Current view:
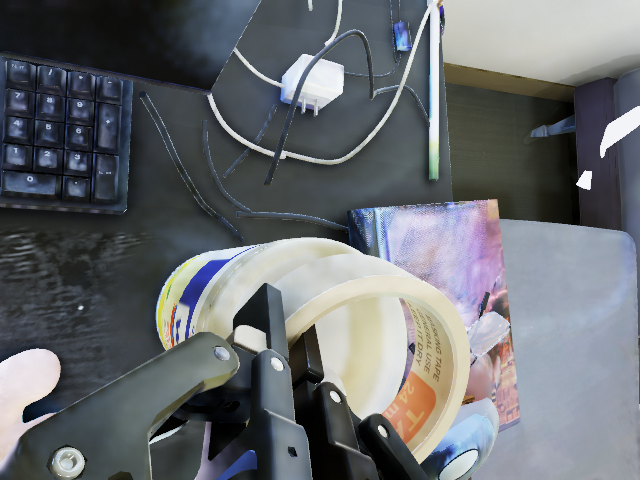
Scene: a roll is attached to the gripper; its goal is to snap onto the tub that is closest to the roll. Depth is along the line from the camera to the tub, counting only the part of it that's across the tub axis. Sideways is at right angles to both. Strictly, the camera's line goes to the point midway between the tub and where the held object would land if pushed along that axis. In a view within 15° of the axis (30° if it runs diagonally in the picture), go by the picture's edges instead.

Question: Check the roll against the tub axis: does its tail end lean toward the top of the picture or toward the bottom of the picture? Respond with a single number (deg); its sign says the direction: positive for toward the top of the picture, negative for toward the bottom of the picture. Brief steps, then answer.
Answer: Leading end at (337, 360)
20 mm back along its center line: (357, 383)
If it were straight, that would be at (360, 369)
The difference has a component of 14.5 px toward the bottom of the picture
At about 2.58 px/mm, that's 14.5 / 2.58 = 5.6 mm
Its tail end leans asin(5.6 / 20) = 16° that way, so its leading end points toward the top of the picture
Answer: -16
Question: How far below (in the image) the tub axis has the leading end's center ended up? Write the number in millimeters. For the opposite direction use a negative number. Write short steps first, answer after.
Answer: Leading end at (337, 360), tub at (317, 349)
Gap along the axis ≈ 20.7 mm
Pushed straight on, it lands at (317, 352)
Its miss has a component of 2.4 px toward the bottom of the picture
Scale that way ≈ 2.14 px/mm
Offset = 2.4 / 2.14 = 1.1 mm
Answer: 1.1
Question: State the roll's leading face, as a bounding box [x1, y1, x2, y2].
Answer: [228, 253, 431, 458]
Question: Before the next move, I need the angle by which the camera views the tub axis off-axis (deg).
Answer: 27°
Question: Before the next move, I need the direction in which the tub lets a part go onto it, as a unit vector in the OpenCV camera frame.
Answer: [-0.43, 0.06, 0.90]
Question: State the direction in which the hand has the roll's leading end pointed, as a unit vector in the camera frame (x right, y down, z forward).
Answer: [-0.36, -0.23, 0.91]
